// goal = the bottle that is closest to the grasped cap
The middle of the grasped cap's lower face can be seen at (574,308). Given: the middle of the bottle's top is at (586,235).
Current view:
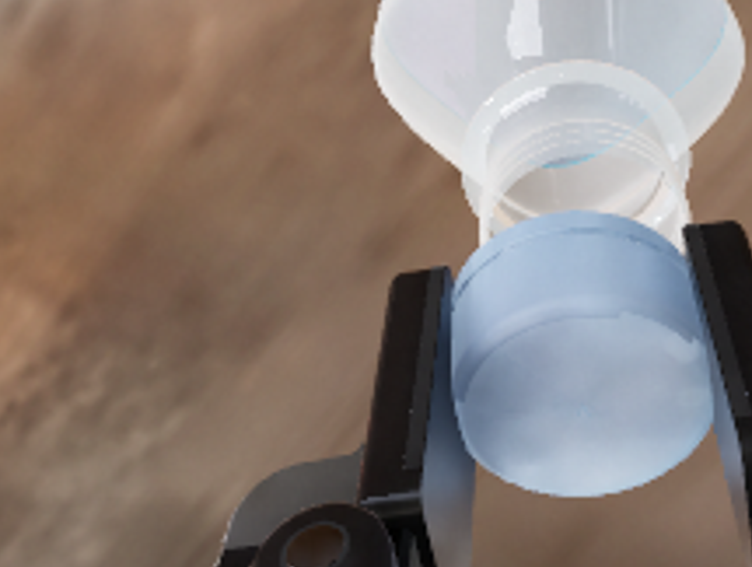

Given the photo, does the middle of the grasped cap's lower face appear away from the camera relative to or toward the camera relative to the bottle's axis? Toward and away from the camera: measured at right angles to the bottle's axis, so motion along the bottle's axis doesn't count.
away
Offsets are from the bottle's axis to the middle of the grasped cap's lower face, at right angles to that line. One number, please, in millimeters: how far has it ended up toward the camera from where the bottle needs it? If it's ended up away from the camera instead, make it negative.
-6.0 mm
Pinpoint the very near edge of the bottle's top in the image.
(574,146)
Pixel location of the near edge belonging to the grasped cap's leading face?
(560,208)
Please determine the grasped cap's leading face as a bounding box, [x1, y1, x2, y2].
[449, 207, 698, 399]
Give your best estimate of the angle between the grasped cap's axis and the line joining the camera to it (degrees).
43°
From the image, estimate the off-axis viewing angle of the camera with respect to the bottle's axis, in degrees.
37°
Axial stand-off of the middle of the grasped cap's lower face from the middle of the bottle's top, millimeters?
6.0 mm
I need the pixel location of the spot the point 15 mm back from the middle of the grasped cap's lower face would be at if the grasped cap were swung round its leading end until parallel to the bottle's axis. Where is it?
(585,400)
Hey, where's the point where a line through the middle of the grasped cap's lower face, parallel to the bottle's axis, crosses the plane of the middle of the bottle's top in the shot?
(570,276)
